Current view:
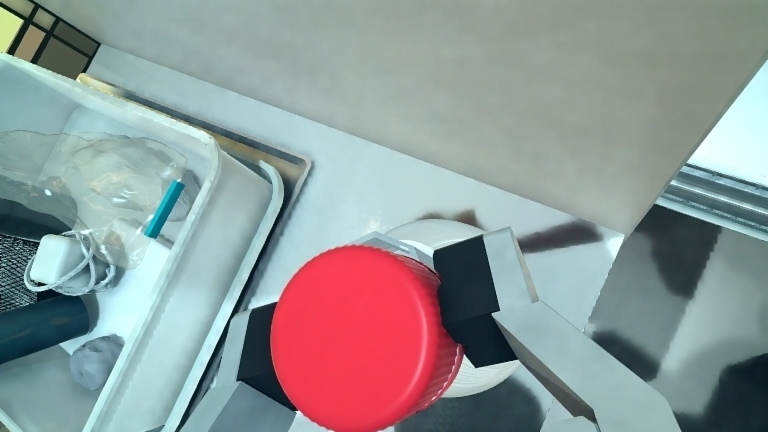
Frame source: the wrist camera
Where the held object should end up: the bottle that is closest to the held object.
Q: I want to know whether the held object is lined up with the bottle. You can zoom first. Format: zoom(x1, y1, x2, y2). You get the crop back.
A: zoom(250, 122, 560, 432)
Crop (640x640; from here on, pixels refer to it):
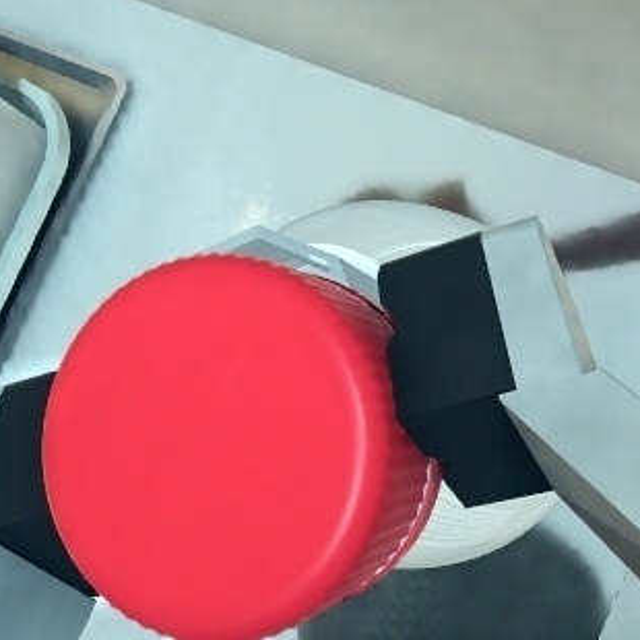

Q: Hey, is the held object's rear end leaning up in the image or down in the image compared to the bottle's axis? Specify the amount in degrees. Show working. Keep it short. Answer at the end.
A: Leading end at (287, 434)
20 mm back along its center line: (204, 440)
If it were straight, that would be at (204, 434)
The difference has a component of 5.8 px down in the image
At about 12.96 px/mm, that's 5.8 / 12.96 = 0.4 mm
Its rear end leans asin(0.4 / 20) = 1° that way, so its leading end points up in the image
=> Down, 1 degree

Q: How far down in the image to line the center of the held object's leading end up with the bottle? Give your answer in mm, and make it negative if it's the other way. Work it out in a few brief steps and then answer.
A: Leading end at (287, 434), bottle at (253, 344)
Gap along the axis ≈ 3.9 mm
Pushed straight on, it lands at (300, 434)
Its miss has a component of 83.3 px down in the image
Scale that way ≈ 9.68 px/mm
Offset = 83.3 / 9.68 = 8.6 mm
=> -8.6

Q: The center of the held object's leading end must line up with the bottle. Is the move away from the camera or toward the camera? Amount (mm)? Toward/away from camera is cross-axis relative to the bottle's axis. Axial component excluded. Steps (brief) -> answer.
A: Leading end at (287, 434), bottle at (253, 344)
Gap along the axis ≈ 3.9 mm
Pushed straight on, it lands at (300, 434)
Its miss has a component of 58.0 px toward the camera
Scale that way ≈ 8.9 px/mm
Offset = 58.0 / 8.9 = 6.5 mm
=> Away, 6.5 mm

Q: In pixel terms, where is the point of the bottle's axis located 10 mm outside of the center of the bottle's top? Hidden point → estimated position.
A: (215, 335)

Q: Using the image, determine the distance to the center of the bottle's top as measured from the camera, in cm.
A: 10.1 cm

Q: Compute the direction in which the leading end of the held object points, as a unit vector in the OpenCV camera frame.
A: [0.34, 0.21, 0.91]

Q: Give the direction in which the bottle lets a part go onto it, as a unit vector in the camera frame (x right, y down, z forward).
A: [0.34, 0.23, 0.91]
